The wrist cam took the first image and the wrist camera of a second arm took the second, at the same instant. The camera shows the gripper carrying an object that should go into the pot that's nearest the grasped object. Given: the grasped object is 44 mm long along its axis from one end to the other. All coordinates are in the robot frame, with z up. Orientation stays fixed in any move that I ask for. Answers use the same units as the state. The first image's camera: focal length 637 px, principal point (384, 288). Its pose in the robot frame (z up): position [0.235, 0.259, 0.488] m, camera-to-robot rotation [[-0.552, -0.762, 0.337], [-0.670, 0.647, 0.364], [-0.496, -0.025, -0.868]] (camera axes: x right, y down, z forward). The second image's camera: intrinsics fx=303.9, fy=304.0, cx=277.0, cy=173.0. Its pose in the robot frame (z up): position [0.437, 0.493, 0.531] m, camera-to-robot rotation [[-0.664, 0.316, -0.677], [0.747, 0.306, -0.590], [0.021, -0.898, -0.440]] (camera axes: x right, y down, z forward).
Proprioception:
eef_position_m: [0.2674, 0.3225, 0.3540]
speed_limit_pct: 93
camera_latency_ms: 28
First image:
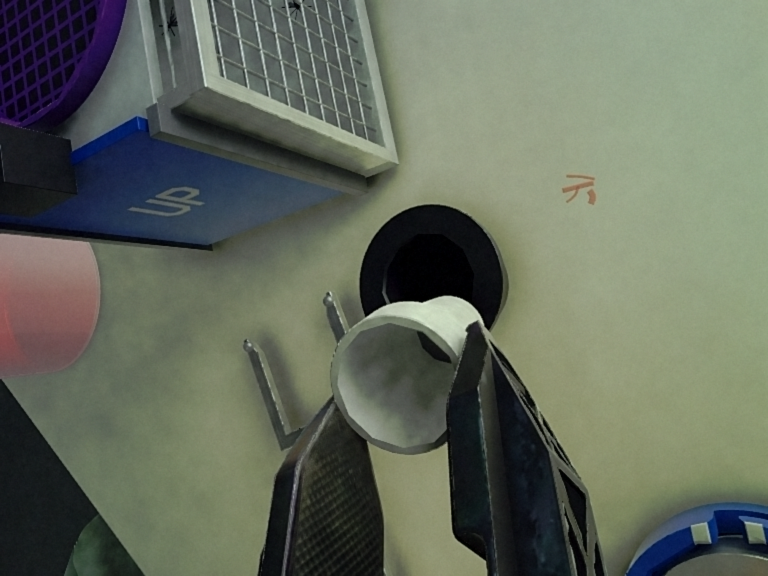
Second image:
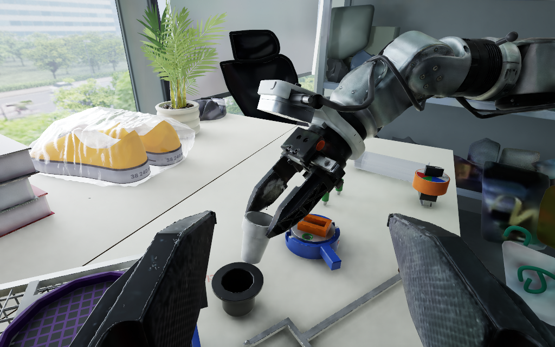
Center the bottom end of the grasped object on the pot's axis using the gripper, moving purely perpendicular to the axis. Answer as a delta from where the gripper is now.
[0.0196, 0.0019, 0.0000]
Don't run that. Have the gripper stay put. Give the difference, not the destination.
[0.0000, 0.0000, 0.0000]
